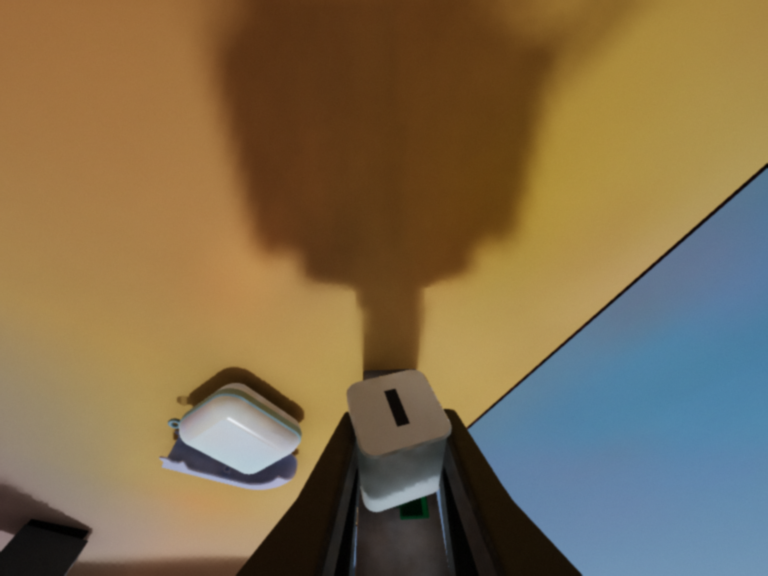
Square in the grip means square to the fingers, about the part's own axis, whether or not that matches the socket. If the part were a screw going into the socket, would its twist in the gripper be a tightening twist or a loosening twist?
It would be a loosening twist of 17 degrees.

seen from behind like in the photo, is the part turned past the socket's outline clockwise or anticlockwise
anticlockwise

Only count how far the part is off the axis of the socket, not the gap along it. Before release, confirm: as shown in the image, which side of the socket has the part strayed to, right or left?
Left

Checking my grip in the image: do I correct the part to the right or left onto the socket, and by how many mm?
Right, 6.6 mm
